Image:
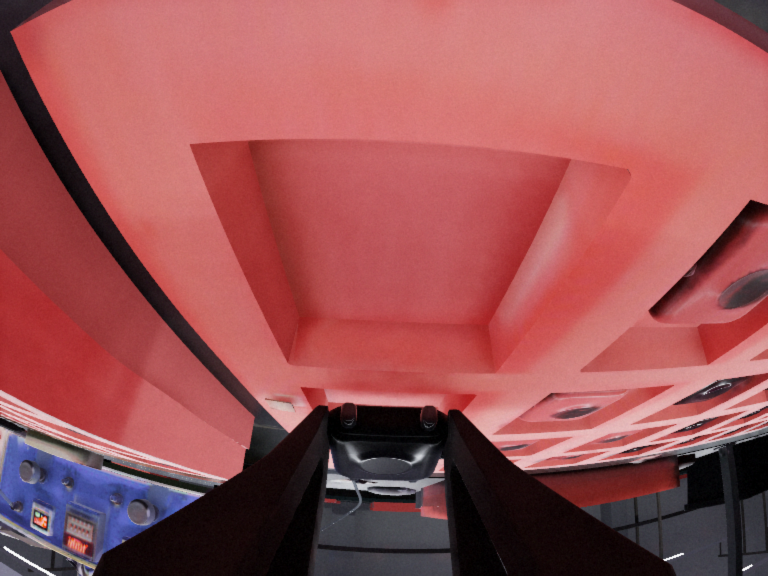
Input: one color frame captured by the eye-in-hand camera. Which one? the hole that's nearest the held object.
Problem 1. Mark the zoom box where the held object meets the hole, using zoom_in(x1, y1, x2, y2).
zoom_in(170, 166, 580, 576)
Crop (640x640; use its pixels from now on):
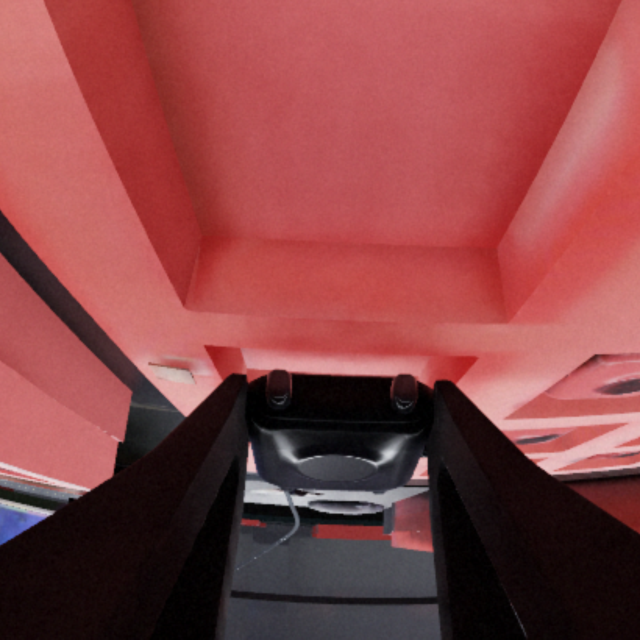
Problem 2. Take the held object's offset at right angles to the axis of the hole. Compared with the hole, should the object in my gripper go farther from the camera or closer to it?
It should go farther from the camera.
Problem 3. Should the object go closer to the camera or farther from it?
Farther
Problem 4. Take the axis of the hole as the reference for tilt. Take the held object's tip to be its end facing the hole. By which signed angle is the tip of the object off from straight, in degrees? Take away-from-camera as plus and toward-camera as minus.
+14.6°
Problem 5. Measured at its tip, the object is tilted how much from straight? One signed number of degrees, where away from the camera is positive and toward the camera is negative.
+14.6°
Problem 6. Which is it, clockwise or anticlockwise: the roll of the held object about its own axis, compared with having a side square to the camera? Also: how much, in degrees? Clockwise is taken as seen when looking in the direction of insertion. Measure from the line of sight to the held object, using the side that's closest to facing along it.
1.4 degrees clockwise
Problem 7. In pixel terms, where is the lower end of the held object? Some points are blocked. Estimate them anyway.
x=337, y=421
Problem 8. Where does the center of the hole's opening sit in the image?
x=335, y=392
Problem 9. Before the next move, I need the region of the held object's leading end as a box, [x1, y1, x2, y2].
[243, 366, 439, 460]
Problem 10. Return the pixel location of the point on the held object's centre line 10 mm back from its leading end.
x=336, y=466
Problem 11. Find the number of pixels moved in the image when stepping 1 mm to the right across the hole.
4.6
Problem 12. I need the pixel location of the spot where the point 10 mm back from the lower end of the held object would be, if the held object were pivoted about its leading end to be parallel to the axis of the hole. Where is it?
x=335, y=469
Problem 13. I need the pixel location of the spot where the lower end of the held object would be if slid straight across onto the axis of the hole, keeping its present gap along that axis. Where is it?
x=334, y=426
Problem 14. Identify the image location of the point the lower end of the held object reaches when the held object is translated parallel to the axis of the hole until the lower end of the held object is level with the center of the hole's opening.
x=339, y=385
